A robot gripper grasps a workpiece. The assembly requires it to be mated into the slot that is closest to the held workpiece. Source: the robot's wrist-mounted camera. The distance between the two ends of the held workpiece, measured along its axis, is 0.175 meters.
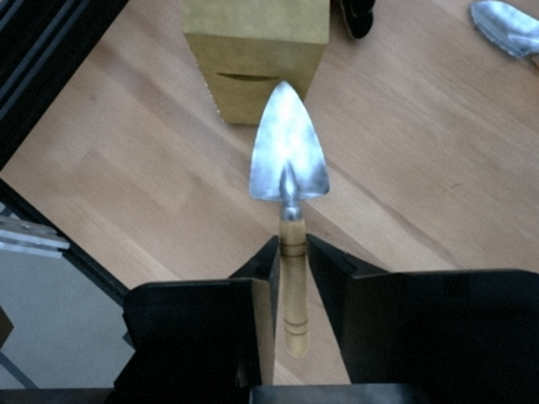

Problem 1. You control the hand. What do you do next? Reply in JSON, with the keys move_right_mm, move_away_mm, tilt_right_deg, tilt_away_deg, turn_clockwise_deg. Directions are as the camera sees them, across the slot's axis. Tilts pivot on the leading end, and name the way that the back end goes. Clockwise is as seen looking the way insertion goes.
{"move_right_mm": -21.8, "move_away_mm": 3.5, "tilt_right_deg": -5, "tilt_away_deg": -5, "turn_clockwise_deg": 0}
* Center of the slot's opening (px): (248, 78)
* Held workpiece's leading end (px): (283, 81)
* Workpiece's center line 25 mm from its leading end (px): (285, 122)
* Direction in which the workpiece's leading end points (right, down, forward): [-0.06, -1.00, -0.07]
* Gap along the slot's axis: 3.2 mm
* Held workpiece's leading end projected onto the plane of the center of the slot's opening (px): (283, 76)
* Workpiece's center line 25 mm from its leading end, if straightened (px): (282, 121)
